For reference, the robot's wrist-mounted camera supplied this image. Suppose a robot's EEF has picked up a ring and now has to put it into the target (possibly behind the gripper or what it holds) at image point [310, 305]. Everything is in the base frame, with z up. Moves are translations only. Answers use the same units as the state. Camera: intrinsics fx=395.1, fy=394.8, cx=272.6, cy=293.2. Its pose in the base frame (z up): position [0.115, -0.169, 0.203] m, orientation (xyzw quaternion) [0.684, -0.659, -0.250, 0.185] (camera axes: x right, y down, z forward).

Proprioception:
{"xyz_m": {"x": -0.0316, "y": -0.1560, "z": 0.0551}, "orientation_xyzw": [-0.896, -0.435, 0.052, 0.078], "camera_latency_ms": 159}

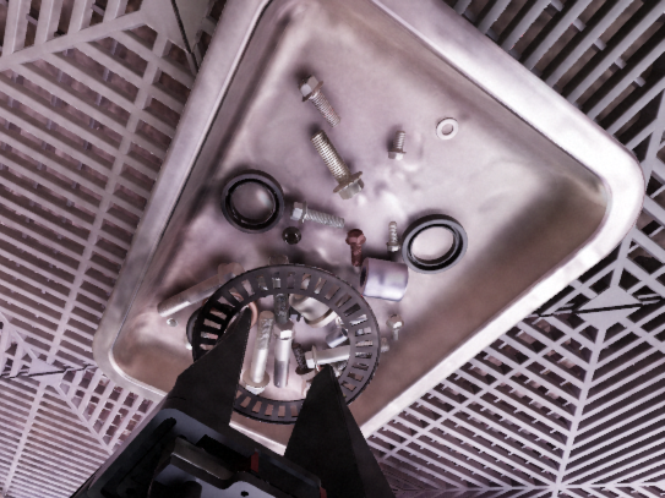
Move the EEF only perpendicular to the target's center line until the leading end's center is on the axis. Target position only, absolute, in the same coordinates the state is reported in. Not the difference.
{"x": -0.0196, "y": -0.1670, "z": 0.0551}

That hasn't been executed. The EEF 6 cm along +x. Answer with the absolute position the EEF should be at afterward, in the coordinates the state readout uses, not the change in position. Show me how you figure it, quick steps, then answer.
Now at {"x": -0.0316, "y": -0.1560, "z": 0.0551}
Move by {"x": 0.0600, "y": 0.0000, "z": 0.0000}
x: -0.0316 + 0.0600 = 0.0284
y: -0.1560 + 0.0000 = -0.1560
z: 0.0551 + 0.0000 = 0.0551
Final answer: {"x": 0.0284, "y": -0.1560, "z": 0.0551}
